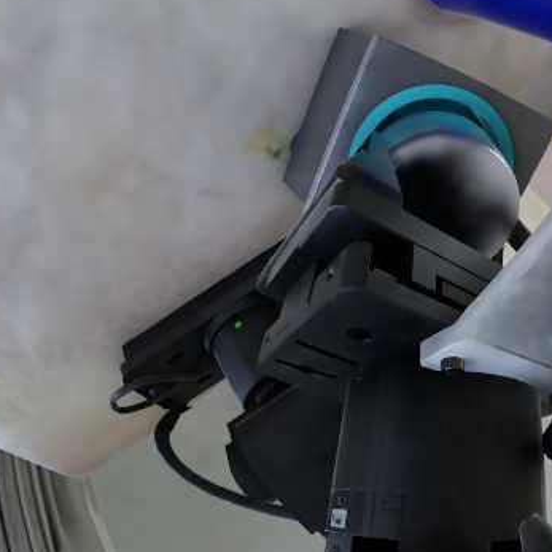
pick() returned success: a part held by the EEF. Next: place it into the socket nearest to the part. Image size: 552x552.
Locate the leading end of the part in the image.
(430, 180)
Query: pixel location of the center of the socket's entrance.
(433, 170)
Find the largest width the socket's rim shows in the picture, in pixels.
145 px
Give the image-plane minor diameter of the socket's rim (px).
134 px
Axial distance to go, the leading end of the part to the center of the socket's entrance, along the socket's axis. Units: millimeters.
5.0 mm
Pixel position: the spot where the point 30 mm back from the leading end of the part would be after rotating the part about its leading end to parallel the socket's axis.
(444, 203)
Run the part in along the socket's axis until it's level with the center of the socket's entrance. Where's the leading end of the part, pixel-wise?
(428, 176)
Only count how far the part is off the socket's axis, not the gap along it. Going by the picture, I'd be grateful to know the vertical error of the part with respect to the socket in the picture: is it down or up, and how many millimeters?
Down, 3.0 mm
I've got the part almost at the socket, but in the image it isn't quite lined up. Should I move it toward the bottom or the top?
top
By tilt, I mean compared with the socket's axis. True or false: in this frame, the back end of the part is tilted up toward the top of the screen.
False
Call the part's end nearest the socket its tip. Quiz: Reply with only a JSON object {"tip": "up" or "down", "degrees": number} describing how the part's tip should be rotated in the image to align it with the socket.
{"tip": "down", "degrees": 5.7}
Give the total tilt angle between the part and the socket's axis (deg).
6.0°
